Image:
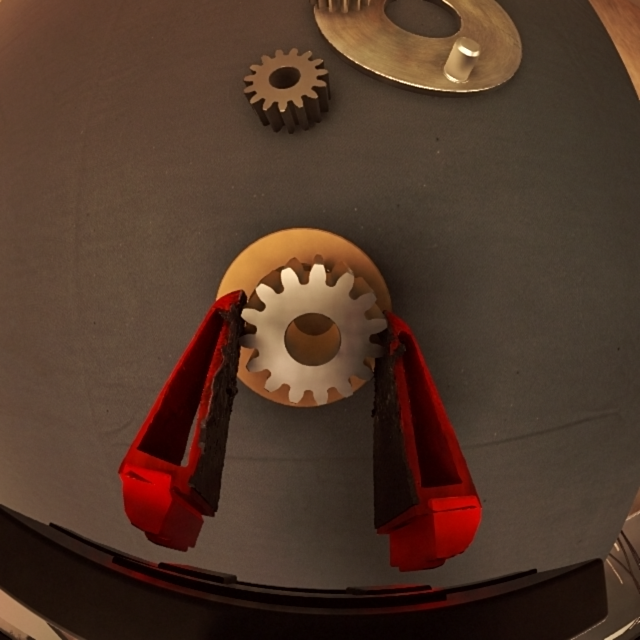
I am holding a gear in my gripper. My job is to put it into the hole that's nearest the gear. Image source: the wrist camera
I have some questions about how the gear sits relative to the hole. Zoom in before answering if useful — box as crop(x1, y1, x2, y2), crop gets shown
crop(200, 190, 450, 440)
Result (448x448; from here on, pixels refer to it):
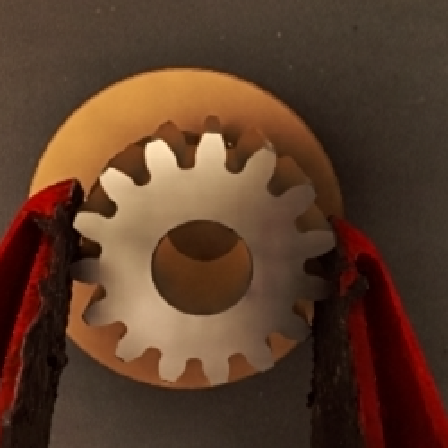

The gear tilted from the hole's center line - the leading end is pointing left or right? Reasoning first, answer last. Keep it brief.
Leading end at [204, 224]
20 mm back along its center line: [202, 257]
If it were straight, that would be at [192, 234]
The difference has a component of 10.0 px right
At about 6.19 px/mm, that's 10.0 / 6.19 = 1.6 mm
Its back end leans asin(1.6 / 20) = 5° that way, so its leading end points left
So: Left

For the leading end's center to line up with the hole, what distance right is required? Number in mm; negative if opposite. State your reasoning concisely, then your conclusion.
Leading end at [204, 224], hole at [179, 232]
Gap along the axis ≈ 9.8 mm
Pushed straight in, it lands at [208, 220]
Its miss has a component of 29.6 px right
Scale that way ≈ 4.67 px/mm
Offset = 29.6 / 4.67 = 6.3 mm
So: -6.3

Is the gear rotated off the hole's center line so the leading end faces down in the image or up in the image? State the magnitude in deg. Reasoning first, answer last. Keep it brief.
Leading end at [204, 224]
20 mm back along its center line: [202, 257]
If it were straight, that would be at [192, 234]
The difference has a component of 23.3 px down in the image
At about 6.17 px/mm, that's 23.3 / 6.17 = 3.8 mm
Its back end leans asin(3.8 / 20) = 11° that way, so its leading end points up in the image
So: Up, 11°

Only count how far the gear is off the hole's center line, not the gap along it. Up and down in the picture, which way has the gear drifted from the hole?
Up

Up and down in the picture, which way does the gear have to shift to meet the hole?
Down

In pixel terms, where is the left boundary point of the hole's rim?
[81, 232]

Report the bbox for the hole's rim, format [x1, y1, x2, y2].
[81, 132, 280, 331]

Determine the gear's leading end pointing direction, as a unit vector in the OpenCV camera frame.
[0.00, -0.29, 0.96]

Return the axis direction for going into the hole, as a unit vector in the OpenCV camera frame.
[0.08, -0.10, 0.99]

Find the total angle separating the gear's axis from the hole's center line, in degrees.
12°
